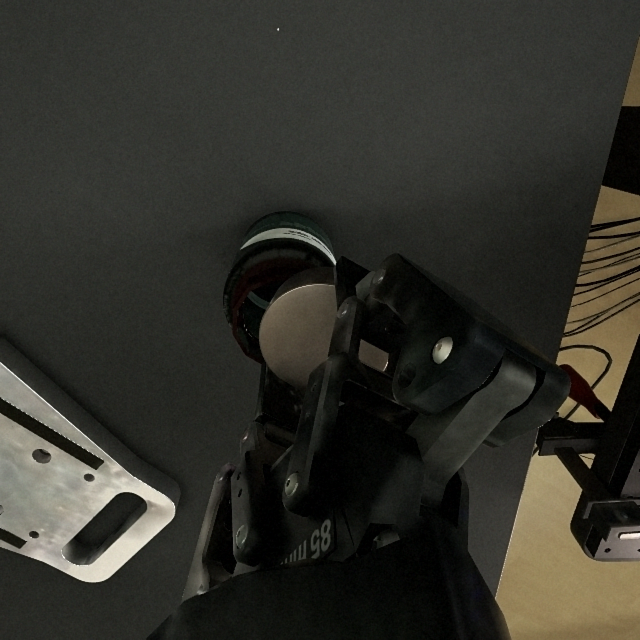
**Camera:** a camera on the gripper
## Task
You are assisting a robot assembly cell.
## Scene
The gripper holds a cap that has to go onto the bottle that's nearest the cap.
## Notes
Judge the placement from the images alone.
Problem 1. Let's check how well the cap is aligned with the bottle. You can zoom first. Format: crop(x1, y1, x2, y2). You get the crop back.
crop(150, 120, 520, 490)
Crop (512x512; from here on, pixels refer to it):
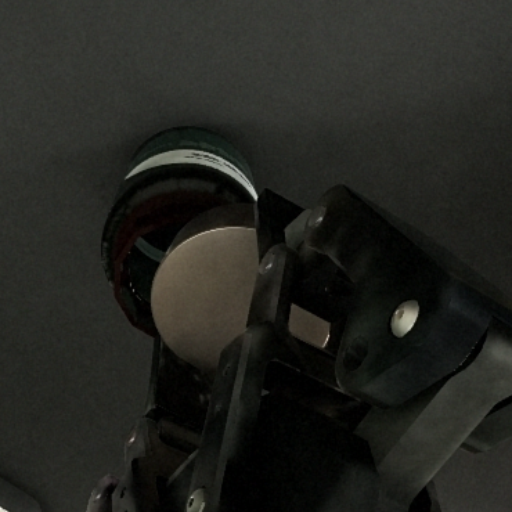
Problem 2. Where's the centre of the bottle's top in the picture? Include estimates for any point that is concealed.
(184, 283)
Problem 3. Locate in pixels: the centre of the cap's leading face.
(247, 282)
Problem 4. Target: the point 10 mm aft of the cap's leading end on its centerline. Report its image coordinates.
(243, 297)
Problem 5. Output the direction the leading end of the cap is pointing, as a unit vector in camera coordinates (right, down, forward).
[0.14, -0.46, 0.88]
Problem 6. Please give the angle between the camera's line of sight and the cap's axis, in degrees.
29
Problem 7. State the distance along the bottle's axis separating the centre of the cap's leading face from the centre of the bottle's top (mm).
12.3
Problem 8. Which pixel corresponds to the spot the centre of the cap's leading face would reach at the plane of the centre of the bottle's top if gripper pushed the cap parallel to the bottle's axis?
(245, 267)
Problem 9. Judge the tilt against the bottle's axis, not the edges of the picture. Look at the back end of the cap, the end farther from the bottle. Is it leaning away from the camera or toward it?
Away
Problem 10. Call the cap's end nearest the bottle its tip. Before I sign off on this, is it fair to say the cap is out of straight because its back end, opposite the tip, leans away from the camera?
Yes
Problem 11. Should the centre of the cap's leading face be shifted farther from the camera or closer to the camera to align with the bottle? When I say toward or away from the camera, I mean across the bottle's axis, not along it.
Farther
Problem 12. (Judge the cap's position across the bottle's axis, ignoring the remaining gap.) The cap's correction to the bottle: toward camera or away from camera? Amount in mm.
Away from camera, 4.8 mm.
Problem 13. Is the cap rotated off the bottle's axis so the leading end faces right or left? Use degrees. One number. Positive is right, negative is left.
11
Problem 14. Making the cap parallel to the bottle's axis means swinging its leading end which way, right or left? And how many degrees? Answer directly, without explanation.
11° left
